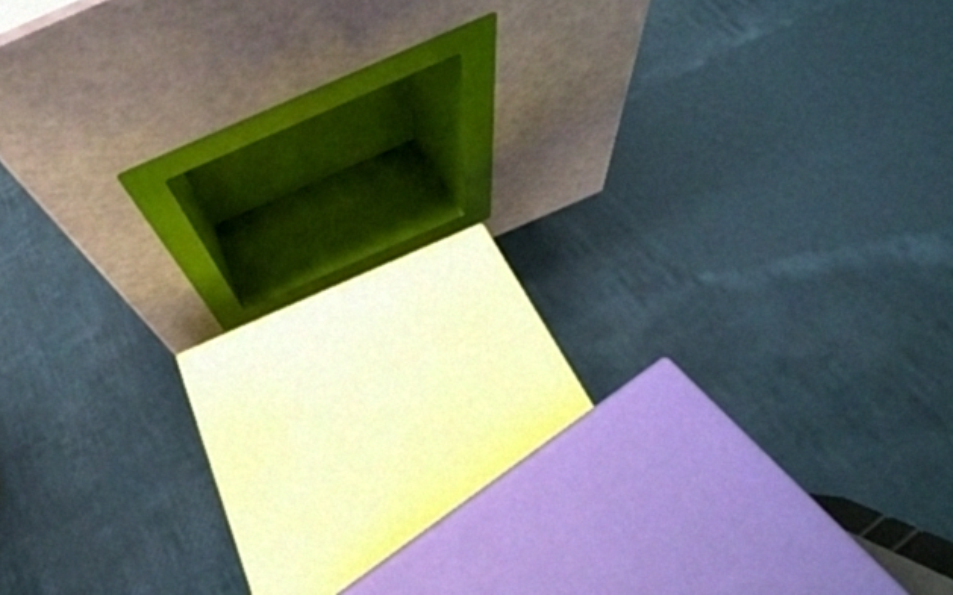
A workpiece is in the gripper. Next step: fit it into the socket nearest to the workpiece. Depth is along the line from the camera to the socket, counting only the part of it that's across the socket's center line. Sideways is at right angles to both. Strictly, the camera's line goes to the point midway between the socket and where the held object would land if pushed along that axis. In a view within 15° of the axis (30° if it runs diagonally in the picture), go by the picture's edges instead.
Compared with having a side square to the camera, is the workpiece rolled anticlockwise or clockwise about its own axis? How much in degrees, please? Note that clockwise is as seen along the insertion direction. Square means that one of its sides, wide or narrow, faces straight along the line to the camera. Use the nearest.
6.6 deg clockwise

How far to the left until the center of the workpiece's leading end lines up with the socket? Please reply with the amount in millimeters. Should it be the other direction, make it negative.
0.1
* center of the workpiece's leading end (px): (494, 501)
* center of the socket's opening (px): (336, 200)
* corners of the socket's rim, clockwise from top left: (164, 180), (461, 52), (465, 214), (243, 310)
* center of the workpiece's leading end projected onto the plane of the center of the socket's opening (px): (337, 200)
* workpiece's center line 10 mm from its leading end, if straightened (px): (534, 578)
